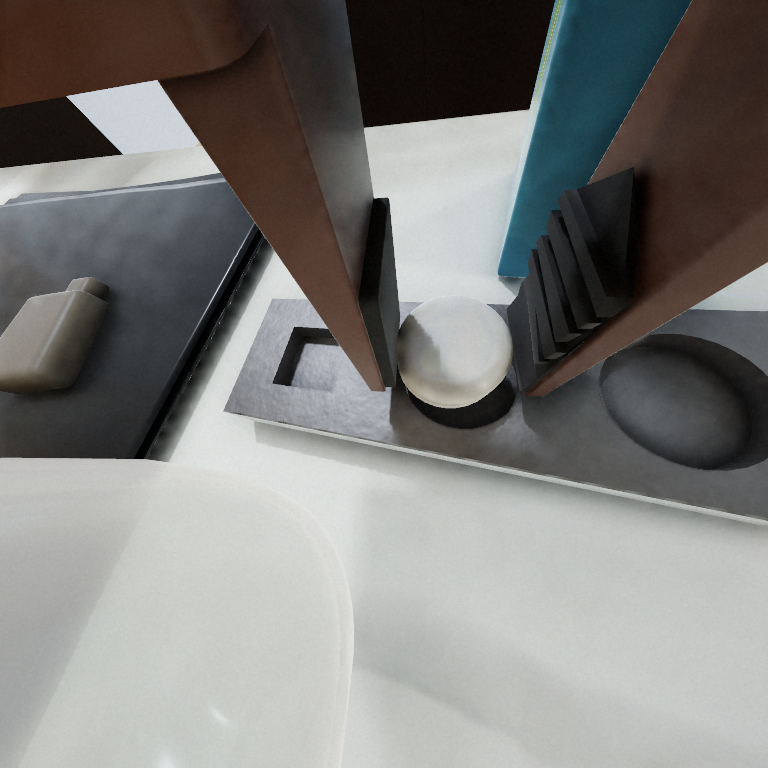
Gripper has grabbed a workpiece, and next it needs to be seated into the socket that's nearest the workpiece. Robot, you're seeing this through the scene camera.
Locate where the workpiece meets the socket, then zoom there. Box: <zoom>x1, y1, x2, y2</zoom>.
<zoom>350, 320, 570, 540</zoom>
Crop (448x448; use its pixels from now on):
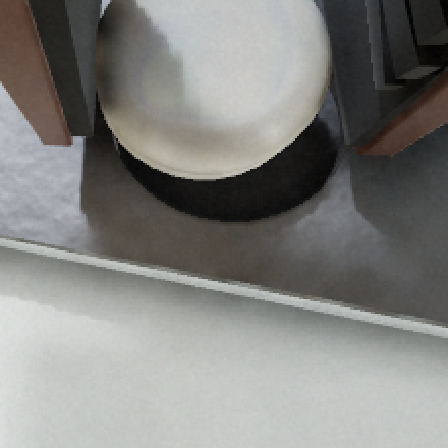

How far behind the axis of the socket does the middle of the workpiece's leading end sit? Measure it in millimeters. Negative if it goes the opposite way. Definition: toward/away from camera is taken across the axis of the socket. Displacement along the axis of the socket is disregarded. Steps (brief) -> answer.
Leading end at (198,79), socket at (224,106)
Gap along the axis ≈ 3.9 mm
Pushed straight in, it lands at (198,89)
Its miss has a component of 14.3 px away from the viewer
Scale that way ≈ 5.66 px/mm
Offset = 14.3 / 5.66 = 2.5 mm
So: 2.5

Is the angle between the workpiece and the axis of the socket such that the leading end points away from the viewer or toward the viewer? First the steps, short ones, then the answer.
If it were straight, the workpiece would be seen about 27° from end-on
It's seen about 20° from end-on
Its rear end leans 27 - 20 = 7° toward the viewer, so its leading end points away from the viewer
So: Away

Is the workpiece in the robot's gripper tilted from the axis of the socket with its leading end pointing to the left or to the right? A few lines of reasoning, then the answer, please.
Leading end at (198,79)
10 mm back along its center line: (207,54)
If it were straight, that would be at (199,45)
The difference has a component of 8.5 px to the right
At about 7.56 px/mm, that's 8.5 / 7.56 = 1.1 mm
Its rear end leans asin(1.1 / 10) = 6° that way, so its leading end points to the left
So: Left

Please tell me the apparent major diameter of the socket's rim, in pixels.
244 px

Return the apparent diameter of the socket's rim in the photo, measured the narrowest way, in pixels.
213 px

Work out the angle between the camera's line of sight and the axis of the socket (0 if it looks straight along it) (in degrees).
24°
